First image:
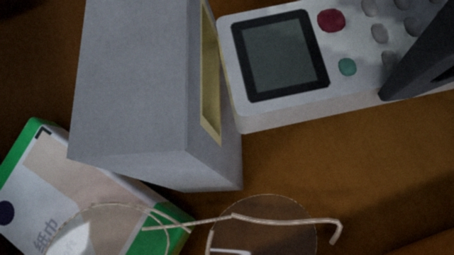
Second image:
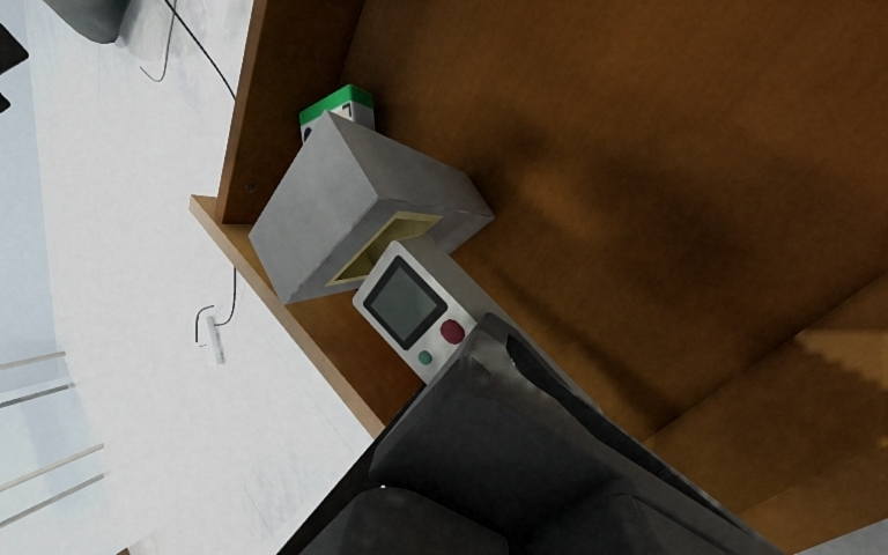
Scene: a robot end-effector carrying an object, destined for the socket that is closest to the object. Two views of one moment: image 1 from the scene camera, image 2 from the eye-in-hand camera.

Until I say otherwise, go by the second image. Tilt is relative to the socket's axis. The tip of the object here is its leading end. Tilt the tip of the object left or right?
Right
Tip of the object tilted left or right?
Left
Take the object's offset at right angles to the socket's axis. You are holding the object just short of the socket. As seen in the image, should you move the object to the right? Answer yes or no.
Yes
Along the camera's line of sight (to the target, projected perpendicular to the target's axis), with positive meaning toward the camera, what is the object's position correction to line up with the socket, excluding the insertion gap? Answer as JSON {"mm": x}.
{"mm": 2.2}
